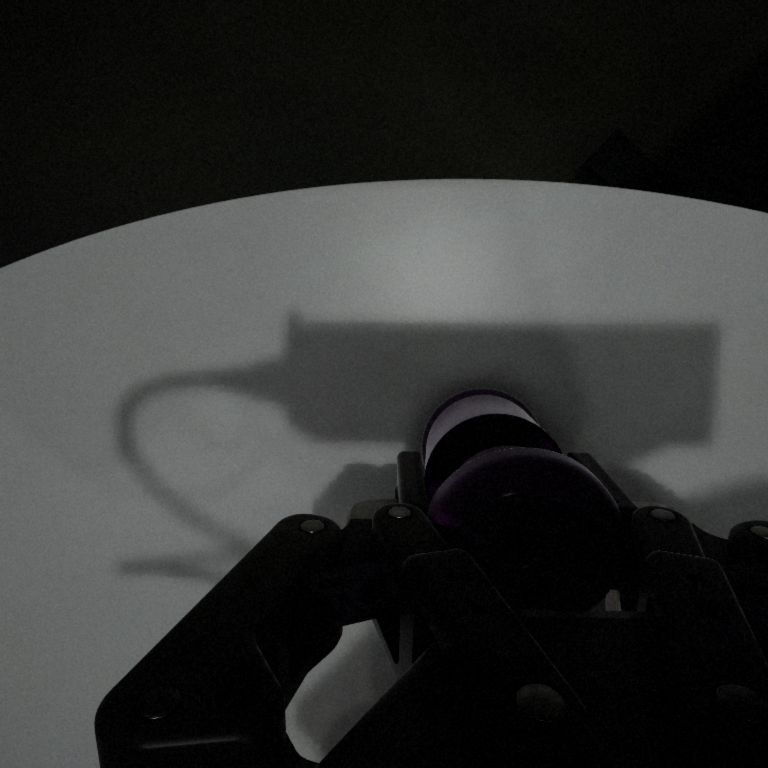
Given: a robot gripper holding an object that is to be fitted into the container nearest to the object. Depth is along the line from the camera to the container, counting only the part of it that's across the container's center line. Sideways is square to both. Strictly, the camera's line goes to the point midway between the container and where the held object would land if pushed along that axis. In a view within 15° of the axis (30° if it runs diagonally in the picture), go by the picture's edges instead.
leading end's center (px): (504, 494)
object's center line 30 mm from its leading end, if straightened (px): (520, 535)

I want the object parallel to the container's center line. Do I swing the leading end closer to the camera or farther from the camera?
farther

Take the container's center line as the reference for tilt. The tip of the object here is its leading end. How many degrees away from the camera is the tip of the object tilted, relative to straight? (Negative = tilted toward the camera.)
-14.4°

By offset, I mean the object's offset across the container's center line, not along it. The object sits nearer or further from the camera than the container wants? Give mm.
Nearer, 1.5 mm.

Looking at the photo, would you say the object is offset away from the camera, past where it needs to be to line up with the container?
No
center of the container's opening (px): (496, 485)
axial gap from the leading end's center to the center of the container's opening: 16.1 mm
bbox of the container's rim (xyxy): [429, 419, 564, 549]
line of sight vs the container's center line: 16.5°
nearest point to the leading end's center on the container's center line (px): (502, 501)
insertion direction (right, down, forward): [0.09, -0.10, 0.99]
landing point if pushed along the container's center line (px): (497, 479)
